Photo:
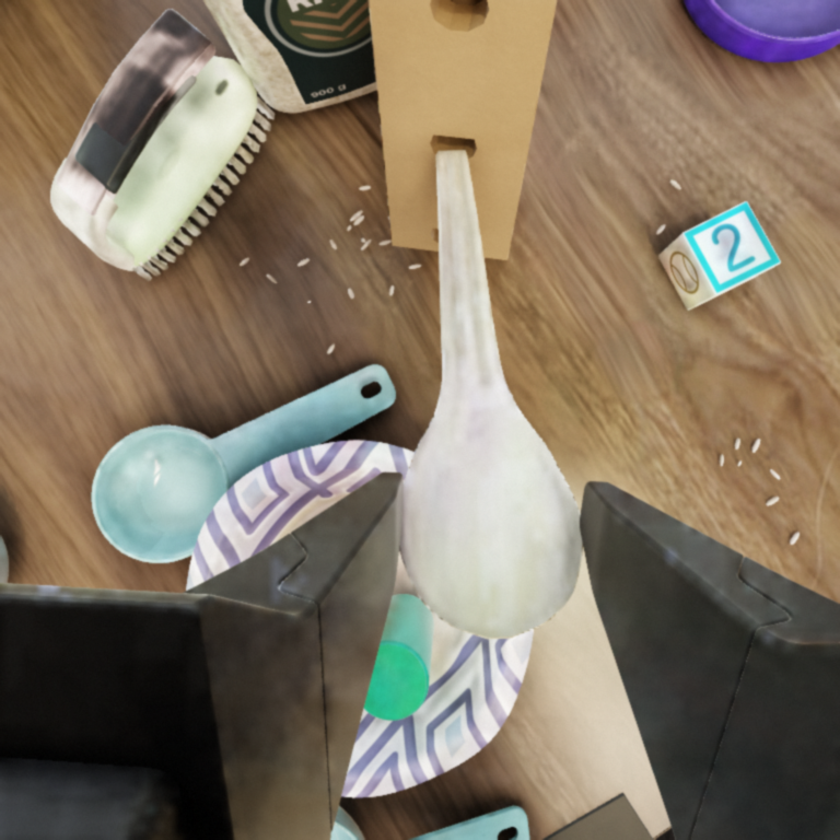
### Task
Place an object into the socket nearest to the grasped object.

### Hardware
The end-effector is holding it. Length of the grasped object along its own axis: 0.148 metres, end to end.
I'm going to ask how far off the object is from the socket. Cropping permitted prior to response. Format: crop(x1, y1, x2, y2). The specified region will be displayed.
crop(400, 110, 540, 250)
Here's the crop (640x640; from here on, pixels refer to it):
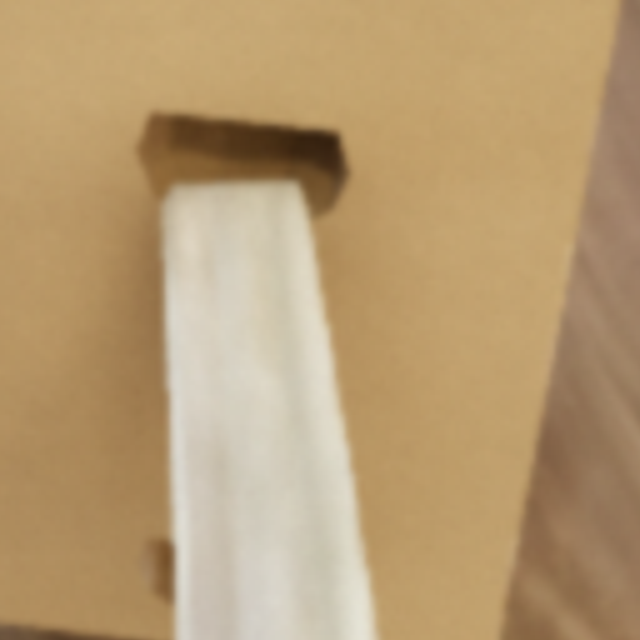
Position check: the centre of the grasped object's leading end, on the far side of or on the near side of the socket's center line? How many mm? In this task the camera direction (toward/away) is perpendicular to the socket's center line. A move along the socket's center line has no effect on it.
0 mm
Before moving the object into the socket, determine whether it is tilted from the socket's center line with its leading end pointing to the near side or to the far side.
far side
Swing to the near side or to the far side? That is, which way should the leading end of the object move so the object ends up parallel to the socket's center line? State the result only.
near side
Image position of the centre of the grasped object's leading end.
[233, 204]
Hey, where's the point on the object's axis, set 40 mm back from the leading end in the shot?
[272, 589]
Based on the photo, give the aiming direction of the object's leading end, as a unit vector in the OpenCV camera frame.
[-0.03, -0.85, 0.52]
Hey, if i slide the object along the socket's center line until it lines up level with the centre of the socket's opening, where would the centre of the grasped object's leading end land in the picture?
[239, 175]
